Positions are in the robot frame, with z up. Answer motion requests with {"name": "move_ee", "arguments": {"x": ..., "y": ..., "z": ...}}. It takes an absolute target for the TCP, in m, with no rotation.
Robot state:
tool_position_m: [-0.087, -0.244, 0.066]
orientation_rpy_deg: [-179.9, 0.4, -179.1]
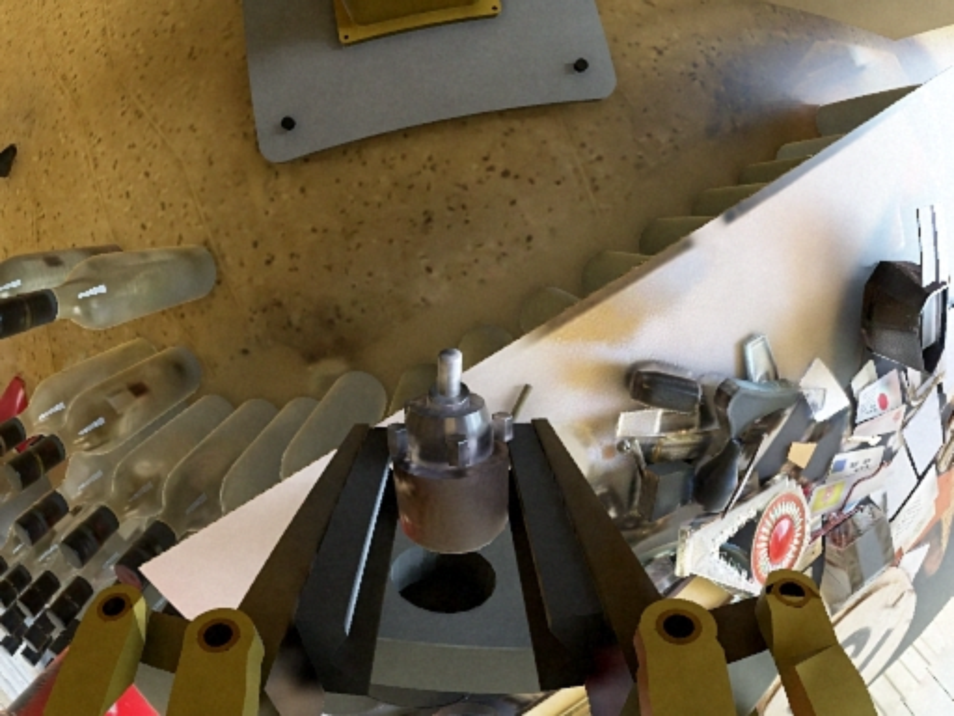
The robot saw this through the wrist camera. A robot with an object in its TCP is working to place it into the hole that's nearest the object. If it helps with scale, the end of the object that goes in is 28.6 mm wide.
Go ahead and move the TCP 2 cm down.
{"name": "move_ee", "arguments": {"x": -0.087, "y": -0.244, "z": 0.046}}
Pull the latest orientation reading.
[-179.9, 0.4, -179.1]
